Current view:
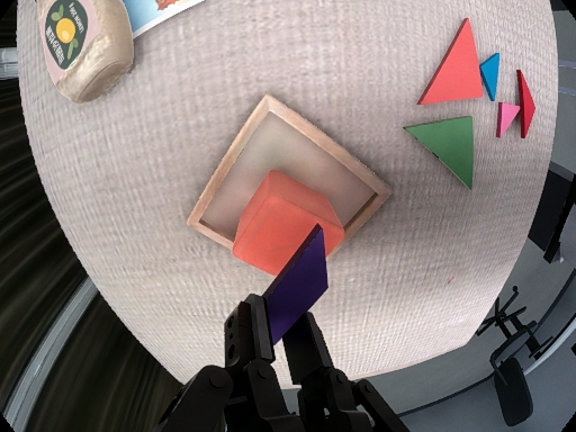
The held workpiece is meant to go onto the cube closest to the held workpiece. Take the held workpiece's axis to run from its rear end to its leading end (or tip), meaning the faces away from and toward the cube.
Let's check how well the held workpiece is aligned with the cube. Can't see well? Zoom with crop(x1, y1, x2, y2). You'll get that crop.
crop(180, 190, 390, 400)
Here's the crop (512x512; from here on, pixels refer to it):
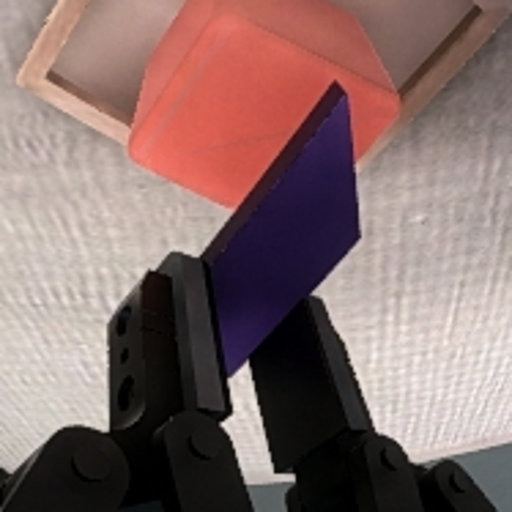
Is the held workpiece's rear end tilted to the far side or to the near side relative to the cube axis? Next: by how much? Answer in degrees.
3° to the near side
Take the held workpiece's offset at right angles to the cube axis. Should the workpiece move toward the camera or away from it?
toward
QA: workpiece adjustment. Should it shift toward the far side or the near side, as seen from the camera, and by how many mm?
Near side, 5.6 mm
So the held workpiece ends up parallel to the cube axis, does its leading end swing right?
Yes
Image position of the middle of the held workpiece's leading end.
[271, 246]
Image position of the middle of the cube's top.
[262, 137]
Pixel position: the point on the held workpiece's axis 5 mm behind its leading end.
[277, 262]
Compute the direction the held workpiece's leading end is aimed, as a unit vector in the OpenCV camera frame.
[-0.23, -0.41, 0.88]
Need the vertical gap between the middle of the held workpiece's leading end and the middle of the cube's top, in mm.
31.6
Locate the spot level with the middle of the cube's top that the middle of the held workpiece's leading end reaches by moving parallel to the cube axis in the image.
[265, 155]
